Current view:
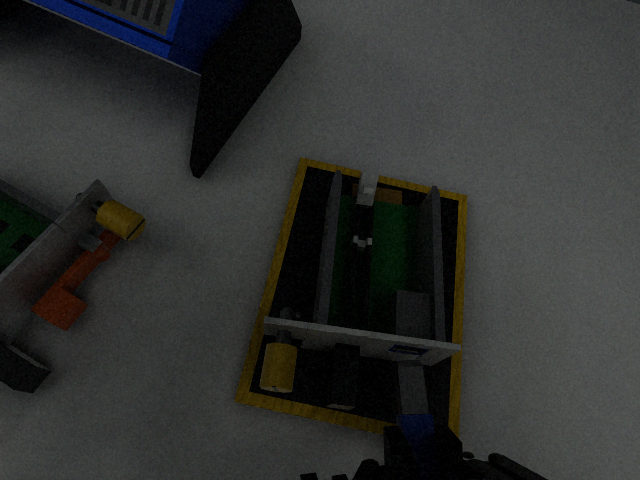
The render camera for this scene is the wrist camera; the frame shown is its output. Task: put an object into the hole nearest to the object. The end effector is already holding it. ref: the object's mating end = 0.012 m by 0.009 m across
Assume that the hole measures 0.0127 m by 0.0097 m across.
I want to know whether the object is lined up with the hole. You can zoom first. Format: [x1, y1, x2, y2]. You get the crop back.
[330, 310, 500, 480]
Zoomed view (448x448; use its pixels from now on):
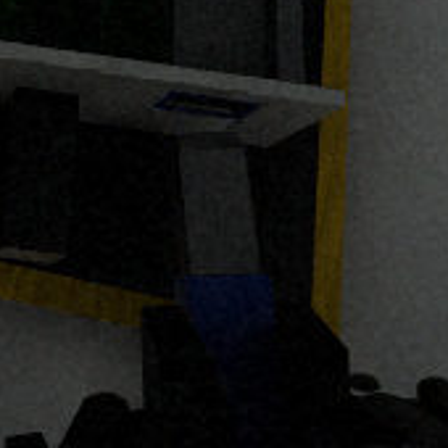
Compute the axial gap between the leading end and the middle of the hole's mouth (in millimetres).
6.0 mm
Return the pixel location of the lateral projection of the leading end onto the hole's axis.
(207, 139)
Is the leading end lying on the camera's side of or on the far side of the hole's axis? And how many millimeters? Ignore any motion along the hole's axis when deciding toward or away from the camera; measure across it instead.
camera's side, 3.3 mm
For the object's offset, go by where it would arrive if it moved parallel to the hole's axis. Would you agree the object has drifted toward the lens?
Yes
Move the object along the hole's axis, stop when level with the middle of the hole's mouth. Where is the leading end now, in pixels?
(203, 101)
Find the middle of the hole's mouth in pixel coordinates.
(207, 106)
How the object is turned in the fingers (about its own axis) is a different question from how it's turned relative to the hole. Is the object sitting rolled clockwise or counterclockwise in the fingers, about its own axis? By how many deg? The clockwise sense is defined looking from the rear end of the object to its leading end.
0°
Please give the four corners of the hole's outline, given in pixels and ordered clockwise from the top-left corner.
(163, 108), (179, 95), (252, 105), (233, 117)
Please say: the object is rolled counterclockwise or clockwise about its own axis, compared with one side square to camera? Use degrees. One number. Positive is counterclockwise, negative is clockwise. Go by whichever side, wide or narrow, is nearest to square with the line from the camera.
-13
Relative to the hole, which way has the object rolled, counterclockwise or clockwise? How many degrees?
counterclockwise, 5°
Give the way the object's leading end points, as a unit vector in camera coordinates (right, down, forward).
[-0.03, -0.91, 0.42]
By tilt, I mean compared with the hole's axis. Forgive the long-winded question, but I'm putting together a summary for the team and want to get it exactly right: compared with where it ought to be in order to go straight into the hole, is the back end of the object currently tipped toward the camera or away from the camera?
Away
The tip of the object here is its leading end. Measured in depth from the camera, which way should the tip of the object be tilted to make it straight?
Away from the camera
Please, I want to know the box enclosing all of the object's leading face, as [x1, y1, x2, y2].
[168, 131, 239, 139]
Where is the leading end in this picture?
(203, 135)
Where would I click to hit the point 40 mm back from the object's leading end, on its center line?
(233, 388)
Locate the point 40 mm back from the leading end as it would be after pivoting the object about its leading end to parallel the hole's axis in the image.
(202, 387)
